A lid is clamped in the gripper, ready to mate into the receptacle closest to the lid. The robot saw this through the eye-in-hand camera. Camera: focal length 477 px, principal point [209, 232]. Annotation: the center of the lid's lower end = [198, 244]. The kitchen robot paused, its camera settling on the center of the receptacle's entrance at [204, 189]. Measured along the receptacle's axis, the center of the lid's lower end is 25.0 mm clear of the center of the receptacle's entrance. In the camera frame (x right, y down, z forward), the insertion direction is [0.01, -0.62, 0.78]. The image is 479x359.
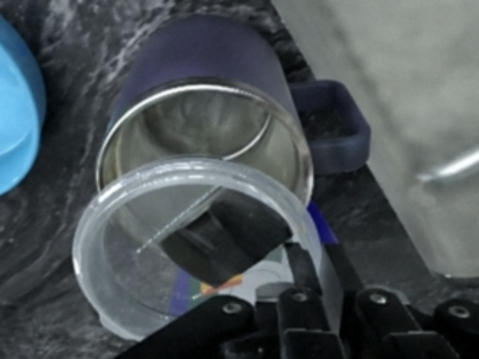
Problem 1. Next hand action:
Move the lid 2 mm right and 9 mm toward the camera. Then slide it straight in.
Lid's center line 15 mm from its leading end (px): [197, 270]
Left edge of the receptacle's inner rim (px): [102, 185]
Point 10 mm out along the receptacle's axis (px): [203, 203]
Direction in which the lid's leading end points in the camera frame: [0.01, -0.60, 0.80]
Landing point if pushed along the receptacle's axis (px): [199, 206]
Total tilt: 2°
